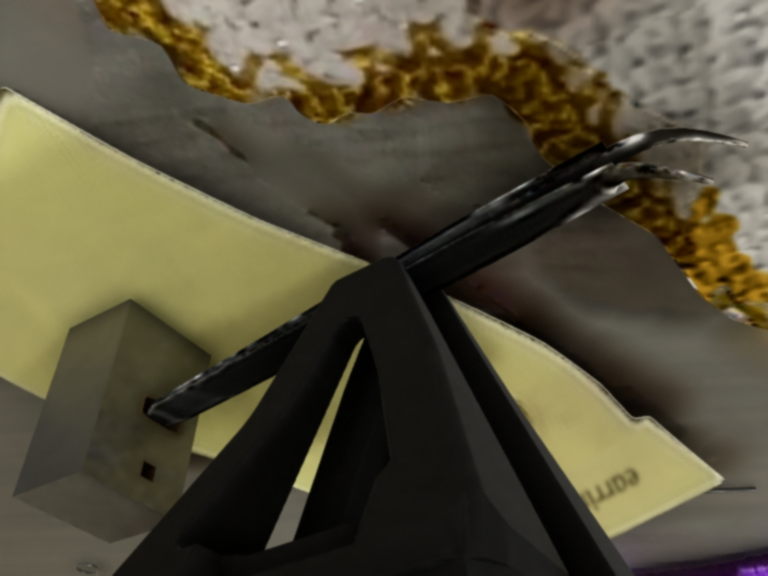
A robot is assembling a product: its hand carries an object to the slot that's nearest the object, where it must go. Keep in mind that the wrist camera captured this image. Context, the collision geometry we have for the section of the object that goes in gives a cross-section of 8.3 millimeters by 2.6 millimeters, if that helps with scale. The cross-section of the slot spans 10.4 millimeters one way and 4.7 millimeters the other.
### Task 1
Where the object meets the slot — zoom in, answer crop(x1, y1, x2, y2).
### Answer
crop(90, 330, 300, 540)
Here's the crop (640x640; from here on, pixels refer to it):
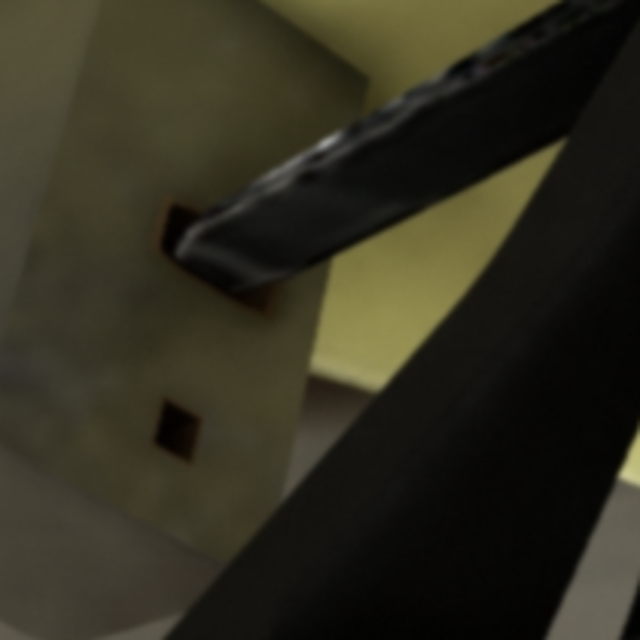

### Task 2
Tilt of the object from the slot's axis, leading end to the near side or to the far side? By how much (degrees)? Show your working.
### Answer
Leading end at (207,266)
30 mm back along its center line: (535,88)
If it were straight, that would be at (529,141)
The difference has a component of 28.6 px to the far side
At about 9.38 px/mm, that's 28.6 / 9.38 = 3.0 mm
Its tail end leans asin(3.0 / 30) = 6° that way, so its leading end points to the near side
Answer: 6° to the near side

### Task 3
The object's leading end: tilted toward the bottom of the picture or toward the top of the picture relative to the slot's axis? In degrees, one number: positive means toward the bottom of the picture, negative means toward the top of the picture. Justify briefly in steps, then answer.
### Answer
Leading end at (207,266)
30 mm back along its center line: (535,88)
If it were straight, that would be at (529,141)
The difference has a component of 46.8 px toward the top of the picture
At about 15.35 px/mm, that's 46.8 / 15.35 = 3.0 mm
Its tail end leans asin(3.0 / 30) = 6° that way, so its leading end points toward the bottom of the picture
Answer: 6

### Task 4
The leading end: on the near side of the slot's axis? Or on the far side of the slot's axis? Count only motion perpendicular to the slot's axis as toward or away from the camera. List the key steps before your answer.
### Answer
Leading end at (207,266), slot at (219,258)
Gap along the axis ≈ 3.1 mm
Pushed straight in, it lands at (176,278)
Its miss has a component of 46.5 px to the near side
Scale that way ≈ 10.26 px/mm
Offset = 46.5 / 10.26 = 4.5 mm
Answer: near side

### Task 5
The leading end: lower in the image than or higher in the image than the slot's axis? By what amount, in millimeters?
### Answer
0.2 mm lower

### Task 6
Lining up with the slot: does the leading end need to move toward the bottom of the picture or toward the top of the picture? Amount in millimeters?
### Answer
0.2 mm up
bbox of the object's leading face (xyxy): [171, 237, 243, 295]
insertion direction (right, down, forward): [-0.81, 0.34, 0.47]
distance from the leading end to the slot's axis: 4.5 mm
